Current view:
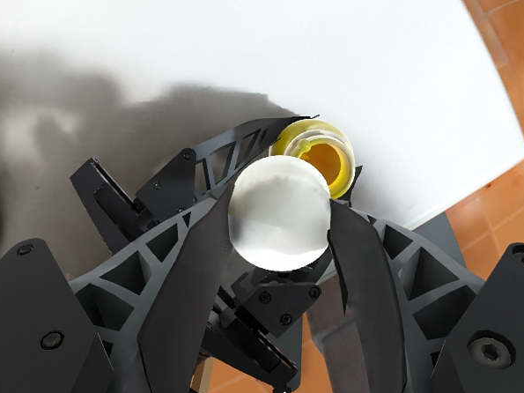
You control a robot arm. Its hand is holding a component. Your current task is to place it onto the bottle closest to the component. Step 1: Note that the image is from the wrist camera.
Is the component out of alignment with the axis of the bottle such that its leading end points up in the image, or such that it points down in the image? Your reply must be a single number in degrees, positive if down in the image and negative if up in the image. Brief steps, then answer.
Leading end at (280,202)
10 mm back along its center line: (280,216)
If it were straight, that would be at (282,208)
The difference has a component of 8.0 px down in the image
At about 3.33 px/mm, that's 8.0 / 3.33 = 2.4 mm
Its tail end leans asin(2.4 / 10) = 14° that way, so its leading end points up in the image
Answer: -14

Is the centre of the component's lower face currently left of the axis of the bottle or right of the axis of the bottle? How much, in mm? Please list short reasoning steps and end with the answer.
Leading end at (280,202), bottle at (322,168)
Gap along the axis ≈ 32.5 mm
Pushed straight on, it lands at (277,185)
Its miss has a component of 45.5 px left
Scale that way ≈ 2.5 px/mm
Offset = 45.5 / 2.5 = 18.2 mm
Answer: left, 18.2 mm

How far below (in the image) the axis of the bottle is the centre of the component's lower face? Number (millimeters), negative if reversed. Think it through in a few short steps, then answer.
Leading end at (280,202), bottle at (322,168)
Gap along the axis ≈ 32.5 mm
Pushed straight on, it lands at (277,185)
Its miss has a component of 16.8 px down in the image
Scale that way ≈ 2.49 px/mm
Offset = 16.8 / 2.49 = 6.7 mm
Answer: +6.7
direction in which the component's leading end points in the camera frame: [0.02, -0.48, 0.87]
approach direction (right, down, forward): [-0.04, -0.26, 0.96]
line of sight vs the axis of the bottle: 11°
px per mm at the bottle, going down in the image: 2.5
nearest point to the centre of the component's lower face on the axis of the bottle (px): (338,180)
